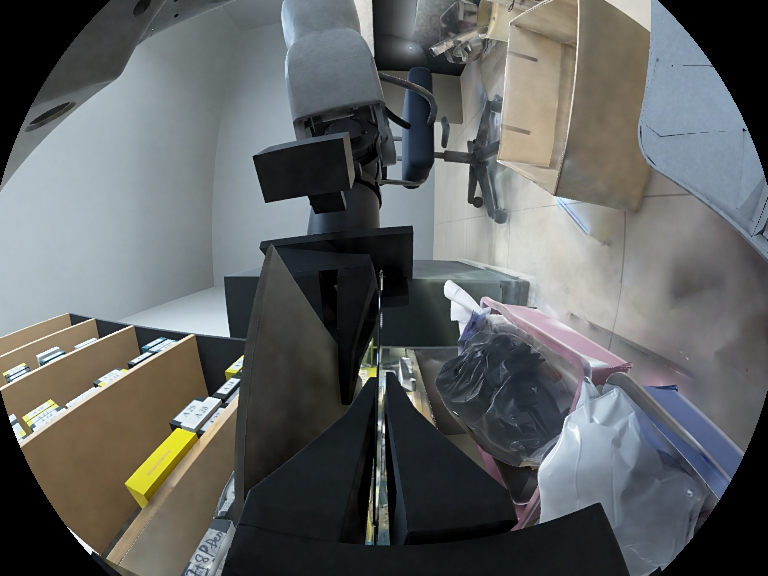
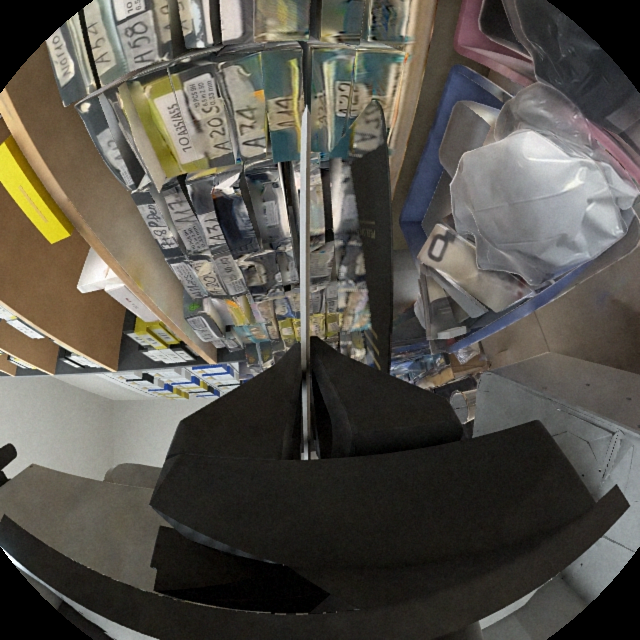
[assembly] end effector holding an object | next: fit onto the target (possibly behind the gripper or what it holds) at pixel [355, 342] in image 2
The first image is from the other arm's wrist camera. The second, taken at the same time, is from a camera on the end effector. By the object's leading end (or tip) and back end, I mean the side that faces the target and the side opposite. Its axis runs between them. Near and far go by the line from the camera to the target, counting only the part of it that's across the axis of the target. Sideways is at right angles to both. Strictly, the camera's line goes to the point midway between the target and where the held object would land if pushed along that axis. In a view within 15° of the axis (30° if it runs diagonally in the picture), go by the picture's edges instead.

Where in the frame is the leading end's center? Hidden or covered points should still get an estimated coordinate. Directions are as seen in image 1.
(338, 418)
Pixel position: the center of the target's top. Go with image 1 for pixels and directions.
(379, 415)
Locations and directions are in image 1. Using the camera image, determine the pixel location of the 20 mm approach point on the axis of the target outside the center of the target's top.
(345, 413)
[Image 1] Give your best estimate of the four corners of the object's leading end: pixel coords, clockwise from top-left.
(275, 245), (363, 379), (365, 473), (247, 549)
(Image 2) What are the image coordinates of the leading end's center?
(307, 360)
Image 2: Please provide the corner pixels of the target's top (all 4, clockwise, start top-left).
(376, 88), (372, 520), (343, 422), (326, 154)
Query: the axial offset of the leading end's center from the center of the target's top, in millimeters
23 mm
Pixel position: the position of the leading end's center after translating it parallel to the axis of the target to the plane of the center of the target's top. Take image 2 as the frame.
(354, 354)
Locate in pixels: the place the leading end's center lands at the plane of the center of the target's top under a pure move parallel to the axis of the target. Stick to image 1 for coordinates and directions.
(378, 419)
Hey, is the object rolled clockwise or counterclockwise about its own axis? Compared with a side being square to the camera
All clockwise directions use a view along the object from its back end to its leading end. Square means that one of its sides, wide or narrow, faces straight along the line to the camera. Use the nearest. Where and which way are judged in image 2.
Clockwise
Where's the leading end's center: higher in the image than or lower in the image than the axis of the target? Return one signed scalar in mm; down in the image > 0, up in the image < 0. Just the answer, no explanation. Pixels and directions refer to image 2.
6
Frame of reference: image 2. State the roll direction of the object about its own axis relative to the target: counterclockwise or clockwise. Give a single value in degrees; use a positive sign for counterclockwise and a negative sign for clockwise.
-0.4
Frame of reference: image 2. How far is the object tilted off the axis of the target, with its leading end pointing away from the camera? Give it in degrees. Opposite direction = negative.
-0.1
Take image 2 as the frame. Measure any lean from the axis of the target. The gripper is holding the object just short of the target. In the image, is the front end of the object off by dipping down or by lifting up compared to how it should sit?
down
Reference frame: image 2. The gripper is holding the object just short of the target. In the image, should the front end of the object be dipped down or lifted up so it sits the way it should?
up
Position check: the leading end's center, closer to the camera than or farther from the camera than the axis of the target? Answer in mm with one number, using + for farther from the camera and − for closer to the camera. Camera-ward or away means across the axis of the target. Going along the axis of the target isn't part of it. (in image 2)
7
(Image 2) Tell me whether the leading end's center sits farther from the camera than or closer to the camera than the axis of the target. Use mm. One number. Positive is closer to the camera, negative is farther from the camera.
-7
